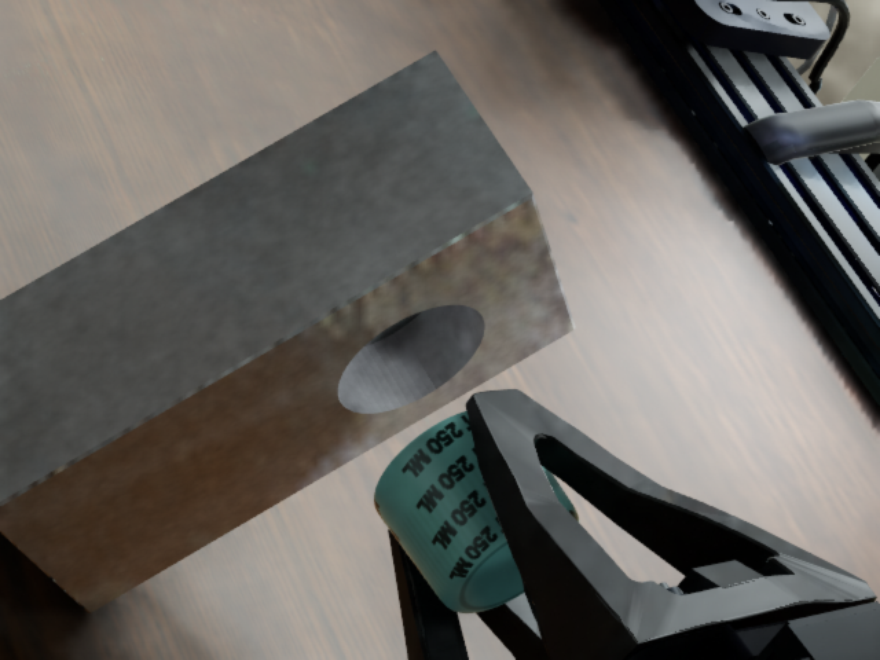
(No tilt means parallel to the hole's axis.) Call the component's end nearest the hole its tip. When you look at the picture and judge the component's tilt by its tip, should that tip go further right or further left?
The tip should go further right.
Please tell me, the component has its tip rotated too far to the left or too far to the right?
Too far to the left.
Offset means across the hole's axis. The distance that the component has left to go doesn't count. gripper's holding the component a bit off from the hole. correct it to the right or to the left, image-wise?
to the right
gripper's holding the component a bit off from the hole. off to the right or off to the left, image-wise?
to the left
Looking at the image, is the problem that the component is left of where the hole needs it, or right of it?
It's left of it.
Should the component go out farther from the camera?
No
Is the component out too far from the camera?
Yes
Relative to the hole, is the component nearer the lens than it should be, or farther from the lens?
Farther
